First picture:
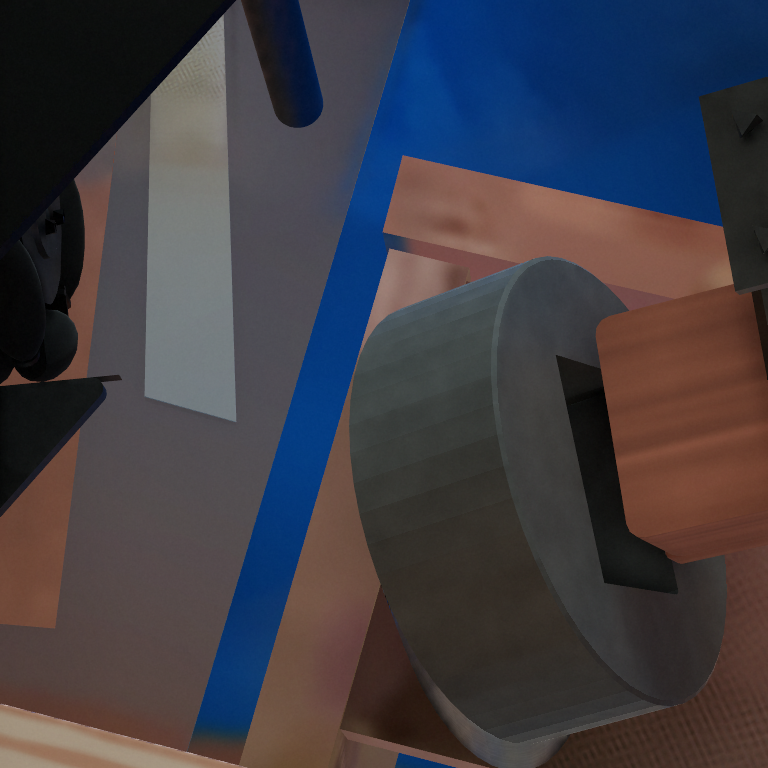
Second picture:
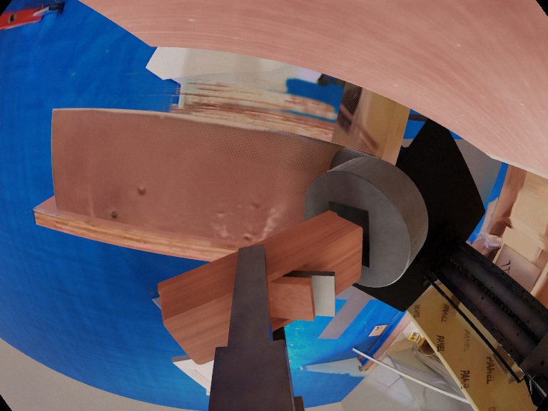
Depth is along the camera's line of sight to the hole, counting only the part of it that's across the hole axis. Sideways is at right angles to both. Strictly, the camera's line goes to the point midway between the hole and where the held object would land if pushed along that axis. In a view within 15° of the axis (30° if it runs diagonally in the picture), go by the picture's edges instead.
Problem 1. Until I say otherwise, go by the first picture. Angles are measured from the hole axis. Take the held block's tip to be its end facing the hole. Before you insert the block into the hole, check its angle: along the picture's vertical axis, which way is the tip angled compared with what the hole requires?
Up

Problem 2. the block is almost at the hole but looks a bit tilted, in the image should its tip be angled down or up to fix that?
its tip should be angled down.

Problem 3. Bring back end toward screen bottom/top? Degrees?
Toward screen top, 5°

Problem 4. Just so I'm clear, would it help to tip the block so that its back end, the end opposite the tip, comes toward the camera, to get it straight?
Yes

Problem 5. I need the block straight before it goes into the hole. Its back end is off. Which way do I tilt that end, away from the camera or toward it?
Toward the camera.

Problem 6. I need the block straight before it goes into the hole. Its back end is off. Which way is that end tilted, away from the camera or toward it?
Away from the camera.

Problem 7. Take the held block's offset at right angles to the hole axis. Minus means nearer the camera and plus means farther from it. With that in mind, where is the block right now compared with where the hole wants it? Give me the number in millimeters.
+0.8 mm

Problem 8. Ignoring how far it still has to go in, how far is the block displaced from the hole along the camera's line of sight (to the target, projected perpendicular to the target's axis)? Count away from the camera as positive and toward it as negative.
+0.8 mm

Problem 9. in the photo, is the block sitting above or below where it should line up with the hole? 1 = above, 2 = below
1

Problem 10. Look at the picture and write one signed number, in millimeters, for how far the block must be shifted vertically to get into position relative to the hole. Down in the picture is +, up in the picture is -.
+4.4 mm
